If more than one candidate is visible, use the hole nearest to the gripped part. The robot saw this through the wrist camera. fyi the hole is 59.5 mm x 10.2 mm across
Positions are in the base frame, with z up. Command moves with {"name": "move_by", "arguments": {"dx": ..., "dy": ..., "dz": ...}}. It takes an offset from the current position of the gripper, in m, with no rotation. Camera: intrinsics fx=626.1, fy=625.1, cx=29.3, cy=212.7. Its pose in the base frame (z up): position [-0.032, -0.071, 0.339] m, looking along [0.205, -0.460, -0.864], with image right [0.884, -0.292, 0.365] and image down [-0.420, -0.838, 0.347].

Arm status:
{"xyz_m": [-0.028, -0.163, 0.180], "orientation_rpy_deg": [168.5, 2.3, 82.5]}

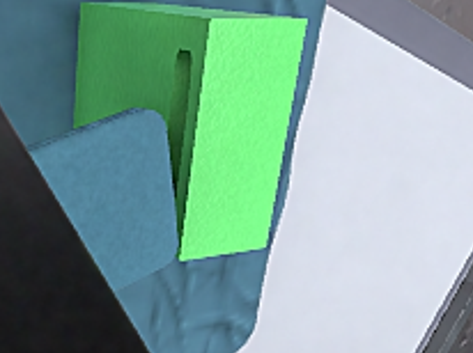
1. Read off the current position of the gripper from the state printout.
[-0.028, -0.163, 0.180]
